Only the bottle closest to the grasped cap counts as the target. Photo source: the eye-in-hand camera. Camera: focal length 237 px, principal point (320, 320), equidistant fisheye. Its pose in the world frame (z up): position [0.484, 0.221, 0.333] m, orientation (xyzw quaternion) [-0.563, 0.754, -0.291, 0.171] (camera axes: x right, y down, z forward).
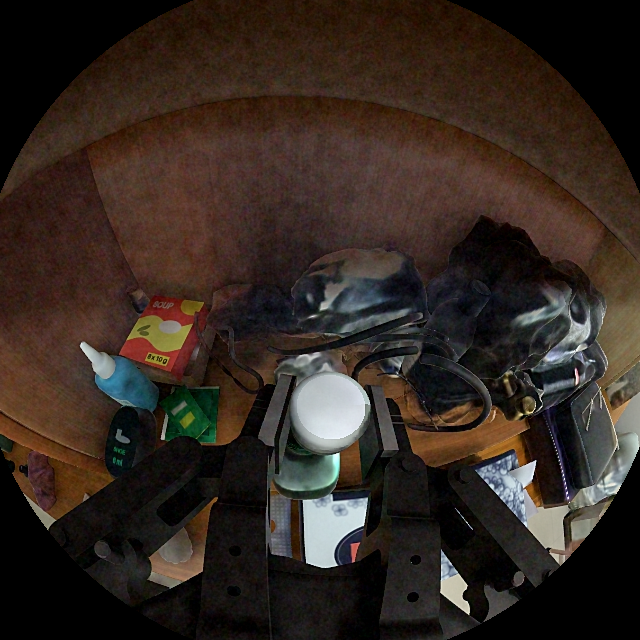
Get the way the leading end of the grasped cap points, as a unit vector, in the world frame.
[0.01, 0.01, -1.00]
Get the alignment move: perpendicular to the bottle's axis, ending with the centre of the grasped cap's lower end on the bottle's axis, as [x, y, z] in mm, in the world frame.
[2.4, 8.7, 0.0]
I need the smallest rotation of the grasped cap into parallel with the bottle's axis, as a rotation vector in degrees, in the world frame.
[-1, 0, 0]
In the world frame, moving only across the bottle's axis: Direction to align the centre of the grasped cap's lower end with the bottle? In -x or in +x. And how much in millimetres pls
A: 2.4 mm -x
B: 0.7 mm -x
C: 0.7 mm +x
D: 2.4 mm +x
D
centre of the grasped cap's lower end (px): (324, 422)
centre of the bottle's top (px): (304, 426)
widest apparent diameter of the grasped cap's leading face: 68 px
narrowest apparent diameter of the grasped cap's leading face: 64 px
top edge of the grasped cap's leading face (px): (324, 391)
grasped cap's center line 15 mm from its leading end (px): (328, 412)
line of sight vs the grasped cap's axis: 15.7 degrees
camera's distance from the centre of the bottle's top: 11.7 cm
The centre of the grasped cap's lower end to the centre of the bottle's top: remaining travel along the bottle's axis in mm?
Can't tell exactly when looking along the axis: probably 7 to 19 mm. A look from the side would settle it.
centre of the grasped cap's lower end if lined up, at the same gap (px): (304, 422)
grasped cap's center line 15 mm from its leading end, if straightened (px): (328, 412)
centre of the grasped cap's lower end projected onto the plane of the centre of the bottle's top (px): (323, 426)
